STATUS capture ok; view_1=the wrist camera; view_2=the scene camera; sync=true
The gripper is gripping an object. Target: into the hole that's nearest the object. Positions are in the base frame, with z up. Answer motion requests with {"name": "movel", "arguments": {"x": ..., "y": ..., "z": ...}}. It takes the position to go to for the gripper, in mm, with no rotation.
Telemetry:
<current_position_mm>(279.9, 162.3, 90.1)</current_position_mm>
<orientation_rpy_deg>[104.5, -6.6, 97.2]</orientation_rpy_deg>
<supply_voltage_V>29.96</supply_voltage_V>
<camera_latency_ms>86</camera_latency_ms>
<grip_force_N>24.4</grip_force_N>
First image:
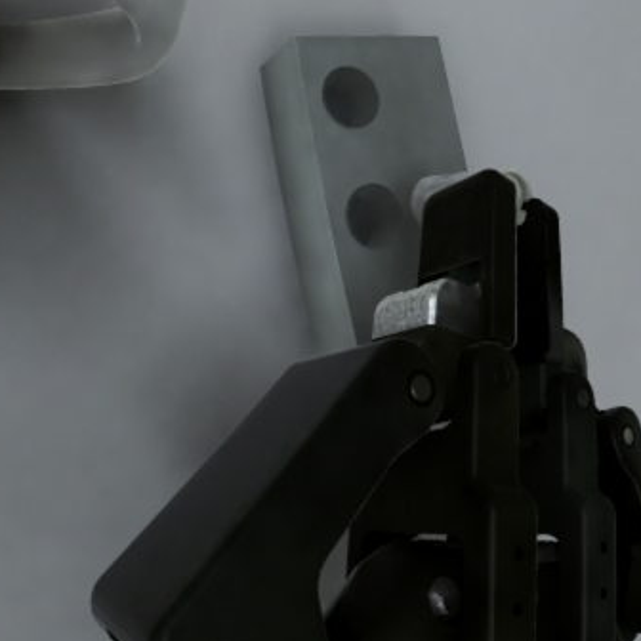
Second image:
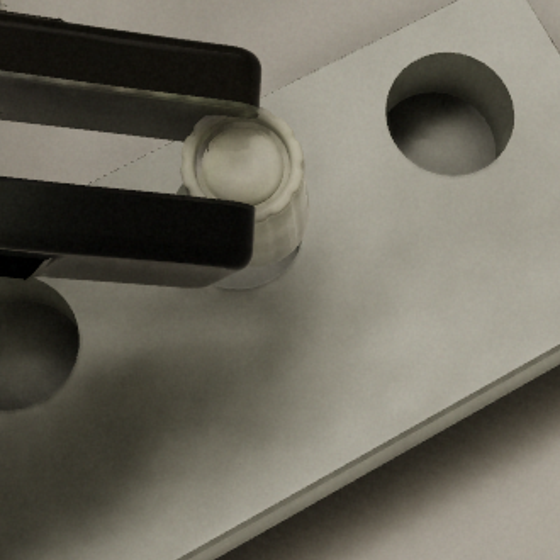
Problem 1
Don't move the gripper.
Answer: {"name": "movel", "arguments": {"x": 279.9, "y": 162.3, "z": 90.1}}
